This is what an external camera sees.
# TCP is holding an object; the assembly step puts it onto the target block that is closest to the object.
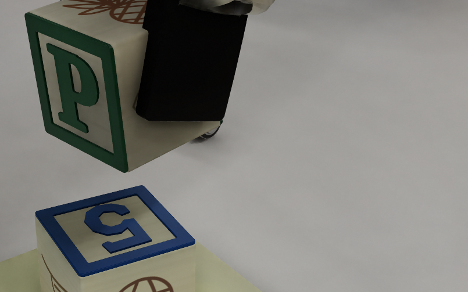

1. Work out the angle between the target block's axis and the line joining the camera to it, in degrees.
56

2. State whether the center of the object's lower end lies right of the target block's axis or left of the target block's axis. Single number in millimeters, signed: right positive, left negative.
5.4

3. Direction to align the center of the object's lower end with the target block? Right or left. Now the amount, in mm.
5.4 mm left

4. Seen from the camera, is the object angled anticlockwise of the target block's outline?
Yes

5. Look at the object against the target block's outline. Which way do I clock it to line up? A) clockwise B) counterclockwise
A

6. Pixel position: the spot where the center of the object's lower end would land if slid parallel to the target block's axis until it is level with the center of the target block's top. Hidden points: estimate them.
(135, 212)

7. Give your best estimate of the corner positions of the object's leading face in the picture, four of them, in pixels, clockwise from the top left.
(44, 132), (141, 90), (223, 125), (126, 175)

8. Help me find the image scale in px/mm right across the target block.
4.2

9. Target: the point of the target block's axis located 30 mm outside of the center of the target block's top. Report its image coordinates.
(110, 113)

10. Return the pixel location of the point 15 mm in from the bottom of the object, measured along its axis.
(127, 70)

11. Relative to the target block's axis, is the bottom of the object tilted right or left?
right

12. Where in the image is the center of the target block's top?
(113, 225)

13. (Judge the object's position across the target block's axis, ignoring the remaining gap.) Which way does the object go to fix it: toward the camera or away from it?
Toward the camera, 5.9 mm.
